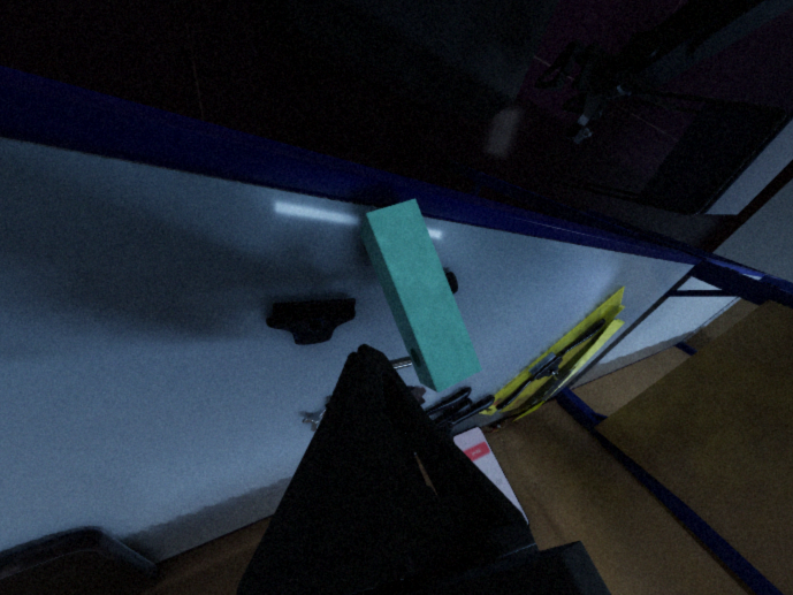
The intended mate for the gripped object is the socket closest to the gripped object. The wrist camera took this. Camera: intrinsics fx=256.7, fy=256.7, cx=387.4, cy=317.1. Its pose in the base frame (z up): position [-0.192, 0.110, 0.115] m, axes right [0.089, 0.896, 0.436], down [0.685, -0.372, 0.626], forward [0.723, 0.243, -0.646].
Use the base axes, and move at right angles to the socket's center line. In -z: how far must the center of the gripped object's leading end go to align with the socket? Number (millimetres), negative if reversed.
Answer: -0.7
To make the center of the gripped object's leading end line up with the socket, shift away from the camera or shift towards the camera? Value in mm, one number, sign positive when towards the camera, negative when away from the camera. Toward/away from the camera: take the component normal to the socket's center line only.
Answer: 2.1
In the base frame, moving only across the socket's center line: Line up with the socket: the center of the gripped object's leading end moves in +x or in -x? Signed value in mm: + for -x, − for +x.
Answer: 2.0
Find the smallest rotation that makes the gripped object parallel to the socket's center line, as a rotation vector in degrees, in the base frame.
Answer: [-10, 0, 5]
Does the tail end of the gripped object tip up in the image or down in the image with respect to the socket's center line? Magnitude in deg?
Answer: up, 12 degrees
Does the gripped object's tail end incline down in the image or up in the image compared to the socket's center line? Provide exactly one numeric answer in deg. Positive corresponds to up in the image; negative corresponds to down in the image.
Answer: 12
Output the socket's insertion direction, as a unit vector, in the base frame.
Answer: [0.00, 1.00, 0.00]
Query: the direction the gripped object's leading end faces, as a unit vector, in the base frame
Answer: [0.09, 0.98, 0.18]
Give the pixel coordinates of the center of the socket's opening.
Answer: [415, 357]
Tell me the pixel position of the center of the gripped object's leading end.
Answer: [410, 360]
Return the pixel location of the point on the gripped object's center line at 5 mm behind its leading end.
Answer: [401, 363]
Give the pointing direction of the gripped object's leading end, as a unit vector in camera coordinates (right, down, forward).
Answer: [0.96, -0.19, 0.19]
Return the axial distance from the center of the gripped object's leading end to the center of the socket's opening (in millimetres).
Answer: 2.1 mm
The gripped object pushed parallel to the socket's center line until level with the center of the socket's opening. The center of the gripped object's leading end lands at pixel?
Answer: [414, 359]
